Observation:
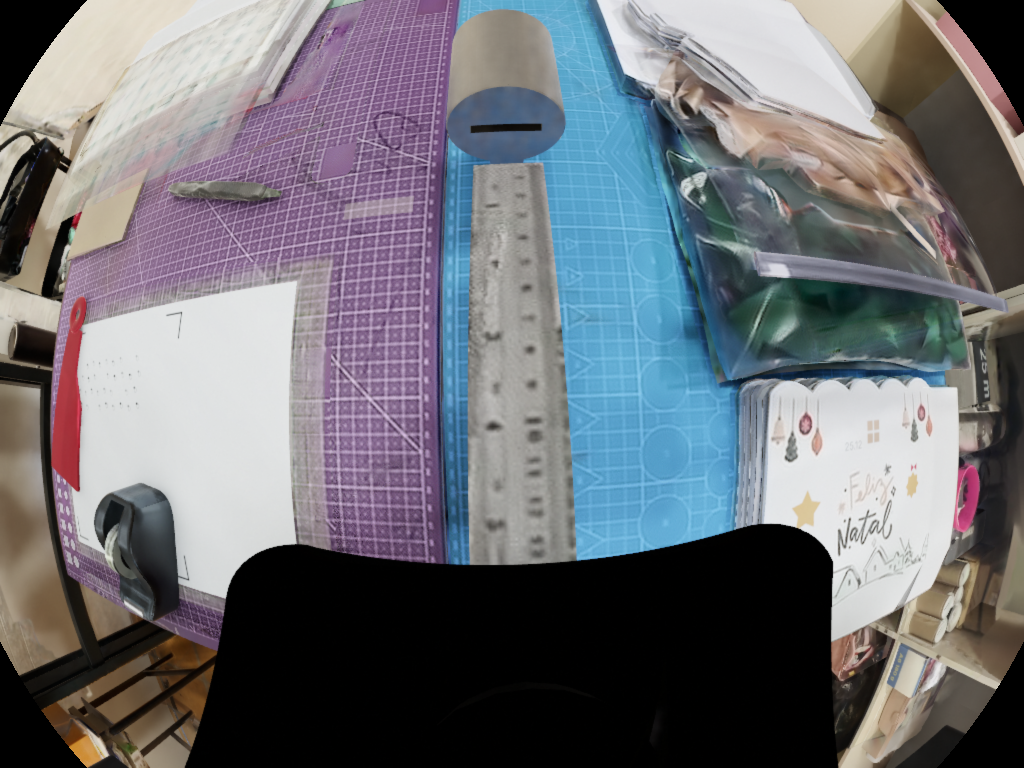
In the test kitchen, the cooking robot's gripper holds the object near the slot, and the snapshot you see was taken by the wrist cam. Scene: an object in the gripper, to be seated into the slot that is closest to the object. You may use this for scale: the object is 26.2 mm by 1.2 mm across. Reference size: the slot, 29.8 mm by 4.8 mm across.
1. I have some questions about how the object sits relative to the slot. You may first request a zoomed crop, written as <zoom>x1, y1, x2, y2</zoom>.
<zoom>390, 0, 710, 320</zoom>
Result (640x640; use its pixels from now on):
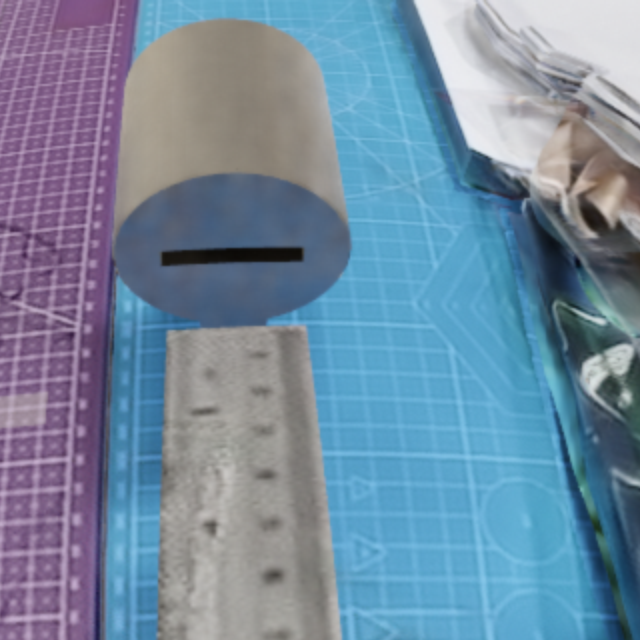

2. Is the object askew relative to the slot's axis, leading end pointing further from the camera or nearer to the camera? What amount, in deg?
further, 13°
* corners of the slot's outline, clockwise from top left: (159, 251), (304, 247), (303, 261), (161, 266)
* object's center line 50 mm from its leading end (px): (245, 536)
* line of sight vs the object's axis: 39°
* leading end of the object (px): (236, 329)

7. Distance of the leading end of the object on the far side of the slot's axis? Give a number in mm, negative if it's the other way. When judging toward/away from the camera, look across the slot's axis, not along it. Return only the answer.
-4.1

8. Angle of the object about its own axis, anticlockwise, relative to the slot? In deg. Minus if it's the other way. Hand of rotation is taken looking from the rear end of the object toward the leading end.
1

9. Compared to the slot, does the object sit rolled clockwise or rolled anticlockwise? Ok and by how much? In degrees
anticlockwise, 1°
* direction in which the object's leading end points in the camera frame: [-0.03, -0.95, 0.32]
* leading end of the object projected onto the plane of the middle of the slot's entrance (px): (232, 242)
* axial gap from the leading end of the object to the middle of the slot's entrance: 23.8 mm
